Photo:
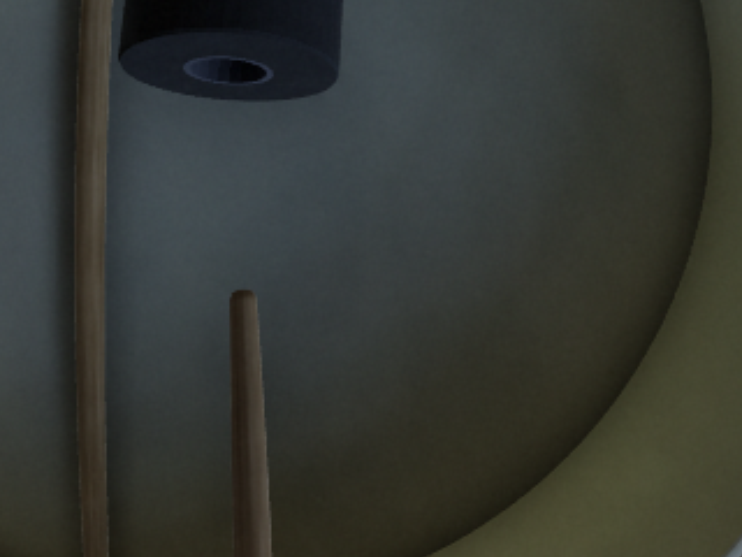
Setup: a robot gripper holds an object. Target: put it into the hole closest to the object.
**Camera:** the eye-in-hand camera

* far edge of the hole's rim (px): [228, 82]
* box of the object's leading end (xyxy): [229, 288, 256, 290]
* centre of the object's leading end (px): [242, 289]
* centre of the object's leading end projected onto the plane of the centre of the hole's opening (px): [259, 78]
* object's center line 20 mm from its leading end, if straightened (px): [231, 434]
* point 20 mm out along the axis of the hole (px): [216, 213]
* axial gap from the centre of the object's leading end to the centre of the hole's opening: 29.7 mm
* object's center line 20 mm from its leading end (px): [248, 435]
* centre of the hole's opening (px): [228, 71]

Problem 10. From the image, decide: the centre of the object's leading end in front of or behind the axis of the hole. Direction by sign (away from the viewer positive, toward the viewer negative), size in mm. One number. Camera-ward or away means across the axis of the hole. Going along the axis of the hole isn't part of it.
2.3

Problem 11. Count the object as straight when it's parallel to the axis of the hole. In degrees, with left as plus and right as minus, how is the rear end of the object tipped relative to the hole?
-7°

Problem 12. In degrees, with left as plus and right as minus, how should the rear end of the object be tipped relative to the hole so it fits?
+7°
